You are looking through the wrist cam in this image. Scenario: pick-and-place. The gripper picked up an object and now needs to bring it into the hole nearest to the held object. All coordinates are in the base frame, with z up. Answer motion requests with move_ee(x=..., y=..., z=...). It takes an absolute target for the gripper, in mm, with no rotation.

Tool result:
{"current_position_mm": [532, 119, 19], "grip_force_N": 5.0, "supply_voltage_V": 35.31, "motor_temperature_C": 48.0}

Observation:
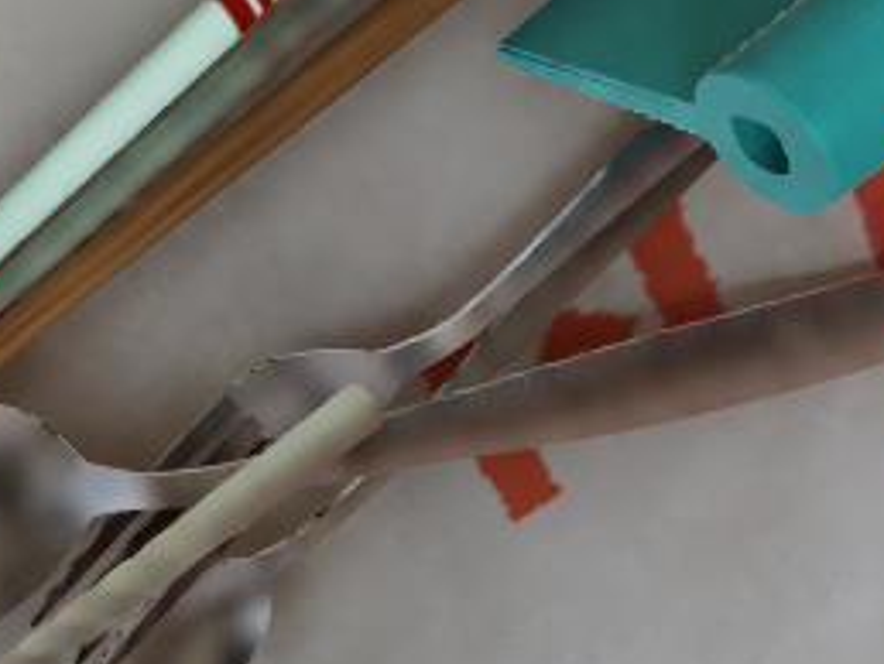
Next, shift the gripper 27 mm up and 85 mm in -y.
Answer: move_ee(x=532, y=34, z=46)
